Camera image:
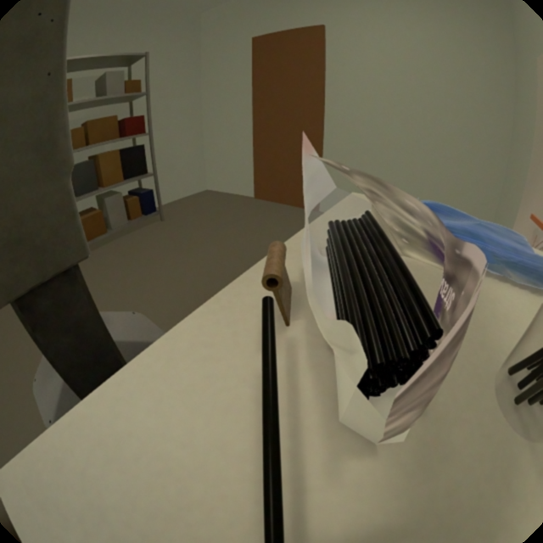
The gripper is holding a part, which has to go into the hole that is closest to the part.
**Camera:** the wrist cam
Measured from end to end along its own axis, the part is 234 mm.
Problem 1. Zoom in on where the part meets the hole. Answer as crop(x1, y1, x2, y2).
crop(210, 250, 310, 350)
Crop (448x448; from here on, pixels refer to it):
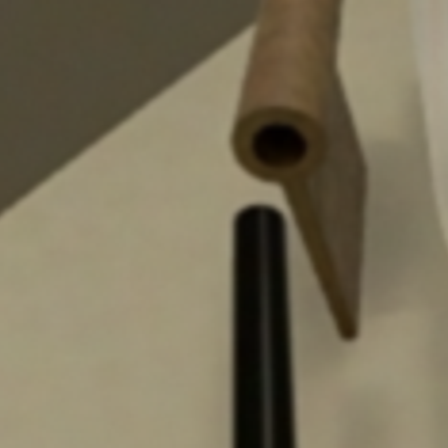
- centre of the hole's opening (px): (278, 146)
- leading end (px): (259, 223)
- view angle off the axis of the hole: 36°
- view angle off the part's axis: 44°
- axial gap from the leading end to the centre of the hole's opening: 24.1 mm
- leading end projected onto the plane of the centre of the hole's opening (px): (273, 138)
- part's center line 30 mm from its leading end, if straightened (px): (237, 355)

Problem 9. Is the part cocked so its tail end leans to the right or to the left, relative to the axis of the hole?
right

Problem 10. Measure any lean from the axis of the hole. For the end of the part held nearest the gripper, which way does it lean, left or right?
right

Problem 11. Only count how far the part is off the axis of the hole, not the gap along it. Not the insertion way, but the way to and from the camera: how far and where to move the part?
1.4 mm farther from the camera

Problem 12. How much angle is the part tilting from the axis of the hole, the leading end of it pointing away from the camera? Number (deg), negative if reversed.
-4

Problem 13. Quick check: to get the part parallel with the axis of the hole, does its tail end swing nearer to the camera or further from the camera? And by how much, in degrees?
nearer, 4°
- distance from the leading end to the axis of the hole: 1.8 mm
